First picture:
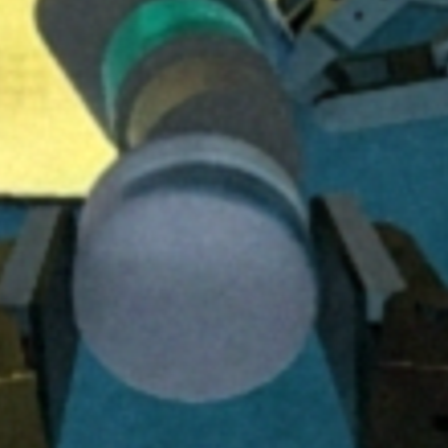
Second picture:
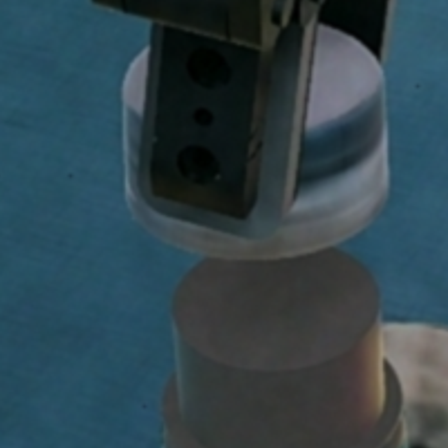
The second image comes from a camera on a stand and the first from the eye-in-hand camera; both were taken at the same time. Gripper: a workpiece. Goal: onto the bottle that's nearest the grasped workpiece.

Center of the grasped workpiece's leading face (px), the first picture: (192, 234)
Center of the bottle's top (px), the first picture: (221, 169)
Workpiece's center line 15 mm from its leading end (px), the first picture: (195, 283)
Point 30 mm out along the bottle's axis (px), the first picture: (252, 252)
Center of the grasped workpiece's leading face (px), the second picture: (257, 192)
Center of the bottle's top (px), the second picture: (275, 302)
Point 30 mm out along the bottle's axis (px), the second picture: (265, 141)
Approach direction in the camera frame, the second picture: [0.05, 0.76, 0.65]
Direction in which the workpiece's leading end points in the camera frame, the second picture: [0.02, 0.83, 0.56]
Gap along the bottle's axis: 14.3 mm
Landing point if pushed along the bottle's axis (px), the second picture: (262, 267)
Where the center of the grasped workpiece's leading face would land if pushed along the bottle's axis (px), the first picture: (182, 196)

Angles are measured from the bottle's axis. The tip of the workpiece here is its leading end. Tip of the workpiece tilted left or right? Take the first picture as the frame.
Right

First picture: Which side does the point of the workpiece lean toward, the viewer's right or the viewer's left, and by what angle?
The viewer's right, 6°

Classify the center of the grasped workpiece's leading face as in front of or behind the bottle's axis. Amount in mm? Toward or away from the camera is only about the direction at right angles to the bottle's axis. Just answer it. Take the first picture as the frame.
2.8 mm behind

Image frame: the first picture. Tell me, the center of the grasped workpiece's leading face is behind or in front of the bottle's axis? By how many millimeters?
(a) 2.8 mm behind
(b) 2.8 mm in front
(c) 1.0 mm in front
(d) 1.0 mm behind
a
